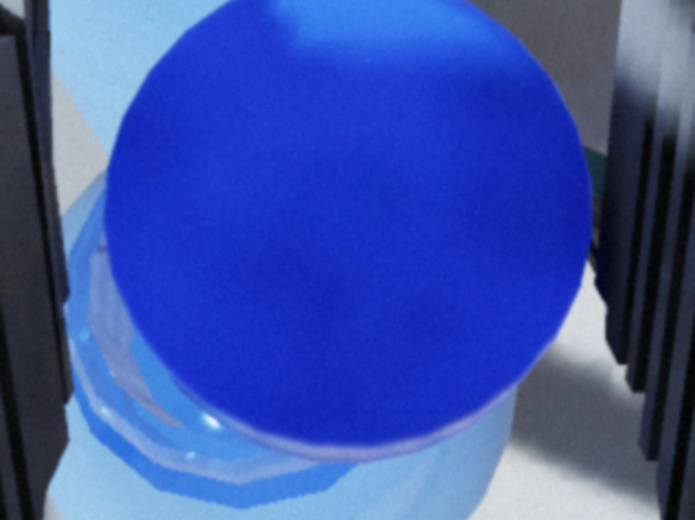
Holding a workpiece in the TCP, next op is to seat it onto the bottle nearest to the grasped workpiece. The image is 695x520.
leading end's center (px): x=345, y=239
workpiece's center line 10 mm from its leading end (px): x=347, y=207
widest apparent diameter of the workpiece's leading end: 442 px
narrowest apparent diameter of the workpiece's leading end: 431 px
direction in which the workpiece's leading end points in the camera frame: [0.01, 0.21, 0.98]
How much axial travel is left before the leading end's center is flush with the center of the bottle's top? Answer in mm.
Can't tell exactly from nearly end-on: roughly 1 to 13 mm. A look from the side would help.
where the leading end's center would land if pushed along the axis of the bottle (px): x=344, y=262
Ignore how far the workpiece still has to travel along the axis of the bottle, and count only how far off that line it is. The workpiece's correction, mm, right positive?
-8.2 mm
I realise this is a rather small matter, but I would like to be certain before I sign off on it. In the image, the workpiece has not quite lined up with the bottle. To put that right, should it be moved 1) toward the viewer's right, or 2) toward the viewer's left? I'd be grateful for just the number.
2
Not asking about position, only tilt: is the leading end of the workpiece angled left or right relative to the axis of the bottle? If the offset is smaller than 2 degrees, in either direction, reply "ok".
ok
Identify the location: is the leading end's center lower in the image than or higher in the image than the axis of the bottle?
higher
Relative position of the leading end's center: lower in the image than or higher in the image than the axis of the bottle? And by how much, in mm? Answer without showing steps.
higher, 2.0 mm
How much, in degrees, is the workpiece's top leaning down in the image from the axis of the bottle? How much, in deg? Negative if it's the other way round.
-1
